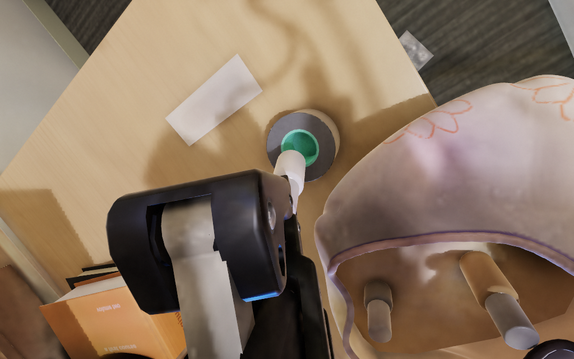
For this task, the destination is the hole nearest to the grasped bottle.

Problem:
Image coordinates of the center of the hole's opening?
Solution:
(299, 148)

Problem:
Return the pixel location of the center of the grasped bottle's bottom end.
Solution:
(291, 162)

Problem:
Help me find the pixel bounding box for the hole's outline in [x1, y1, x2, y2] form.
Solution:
[283, 131, 316, 165]

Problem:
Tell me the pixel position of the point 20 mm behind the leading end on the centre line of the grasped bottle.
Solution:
(288, 176)

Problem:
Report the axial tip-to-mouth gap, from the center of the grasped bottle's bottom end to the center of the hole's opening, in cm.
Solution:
2.02 cm

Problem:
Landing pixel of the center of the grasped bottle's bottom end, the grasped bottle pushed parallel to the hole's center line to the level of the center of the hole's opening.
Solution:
(298, 155)

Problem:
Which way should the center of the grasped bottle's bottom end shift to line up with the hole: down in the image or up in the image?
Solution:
up

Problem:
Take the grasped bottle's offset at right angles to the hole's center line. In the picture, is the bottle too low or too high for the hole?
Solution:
It's too low in the picture.

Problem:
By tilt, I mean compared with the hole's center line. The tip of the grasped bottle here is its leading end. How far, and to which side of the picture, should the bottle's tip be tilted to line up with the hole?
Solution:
10° to the right

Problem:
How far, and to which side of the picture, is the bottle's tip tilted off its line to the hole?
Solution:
10° to the left

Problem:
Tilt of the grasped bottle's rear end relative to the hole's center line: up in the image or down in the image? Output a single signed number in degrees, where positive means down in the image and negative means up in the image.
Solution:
12

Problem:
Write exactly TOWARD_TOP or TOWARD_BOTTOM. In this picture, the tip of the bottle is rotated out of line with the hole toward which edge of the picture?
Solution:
TOWARD_TOP
